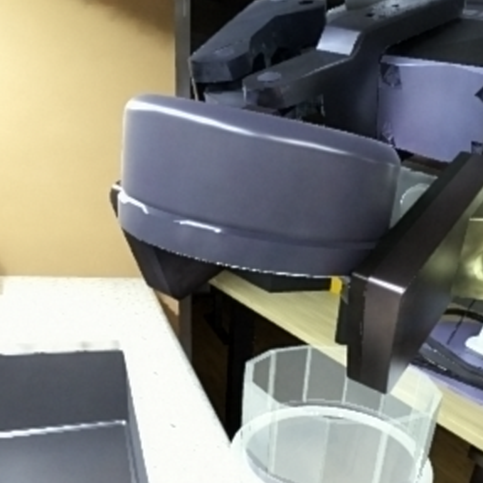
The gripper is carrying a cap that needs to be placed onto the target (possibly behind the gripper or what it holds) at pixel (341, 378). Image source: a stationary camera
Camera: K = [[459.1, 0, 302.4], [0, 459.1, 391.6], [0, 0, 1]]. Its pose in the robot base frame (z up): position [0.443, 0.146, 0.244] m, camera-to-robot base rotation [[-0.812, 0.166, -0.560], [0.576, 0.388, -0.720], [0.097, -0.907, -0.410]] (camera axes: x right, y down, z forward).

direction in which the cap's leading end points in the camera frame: [-0.17, 0.87, 0.46]
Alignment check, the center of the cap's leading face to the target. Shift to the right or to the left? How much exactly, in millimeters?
15.9 mm right
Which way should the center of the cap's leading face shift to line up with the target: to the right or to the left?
right
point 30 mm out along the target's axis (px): x=367, y=194
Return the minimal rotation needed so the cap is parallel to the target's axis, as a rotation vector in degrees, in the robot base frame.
[6, 2, 0]
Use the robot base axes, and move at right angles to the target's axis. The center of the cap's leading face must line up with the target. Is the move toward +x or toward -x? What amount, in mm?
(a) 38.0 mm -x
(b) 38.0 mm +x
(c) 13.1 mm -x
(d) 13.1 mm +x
c
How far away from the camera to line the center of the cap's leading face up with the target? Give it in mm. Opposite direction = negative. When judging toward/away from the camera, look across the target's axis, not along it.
0.6
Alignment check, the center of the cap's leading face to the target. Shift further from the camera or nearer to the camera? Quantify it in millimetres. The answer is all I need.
0.6 mm further
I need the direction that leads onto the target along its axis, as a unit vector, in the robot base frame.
[0.00, 0.00, -1.00]
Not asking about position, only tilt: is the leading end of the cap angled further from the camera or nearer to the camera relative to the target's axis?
further
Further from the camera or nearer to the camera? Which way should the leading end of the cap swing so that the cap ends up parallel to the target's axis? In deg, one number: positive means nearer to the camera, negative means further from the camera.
4
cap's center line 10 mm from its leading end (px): x=267, y=168
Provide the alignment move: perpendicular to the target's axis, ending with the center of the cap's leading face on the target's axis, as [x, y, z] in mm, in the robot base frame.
[-13.1, 9.1, 0.0]
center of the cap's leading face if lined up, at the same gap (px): x=359, y=249
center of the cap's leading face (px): x=258, y=239
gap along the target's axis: 22.1 mm
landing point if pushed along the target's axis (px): x=251, y=370
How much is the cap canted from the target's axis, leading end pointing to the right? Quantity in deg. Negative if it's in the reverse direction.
-5
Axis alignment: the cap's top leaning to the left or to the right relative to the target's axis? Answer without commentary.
right
